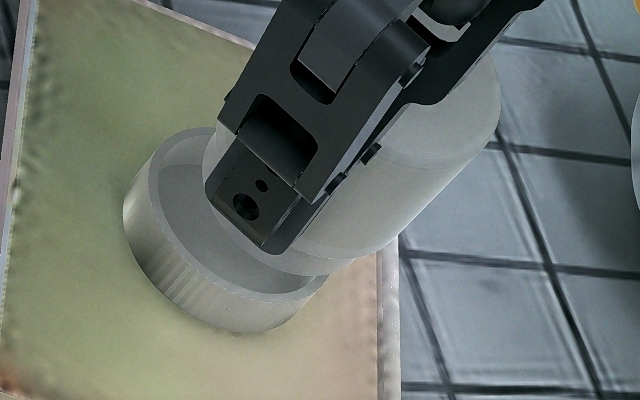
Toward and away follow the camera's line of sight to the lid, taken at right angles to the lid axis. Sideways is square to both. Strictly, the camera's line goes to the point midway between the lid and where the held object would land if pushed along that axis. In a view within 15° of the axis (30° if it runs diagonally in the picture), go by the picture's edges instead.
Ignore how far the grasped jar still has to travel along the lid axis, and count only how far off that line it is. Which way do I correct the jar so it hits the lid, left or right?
left
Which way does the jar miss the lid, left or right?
right
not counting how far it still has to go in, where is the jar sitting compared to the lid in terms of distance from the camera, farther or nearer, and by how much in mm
farther, 9.4 mm
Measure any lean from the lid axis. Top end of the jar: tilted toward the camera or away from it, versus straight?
Toward
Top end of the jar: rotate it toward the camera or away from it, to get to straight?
Away
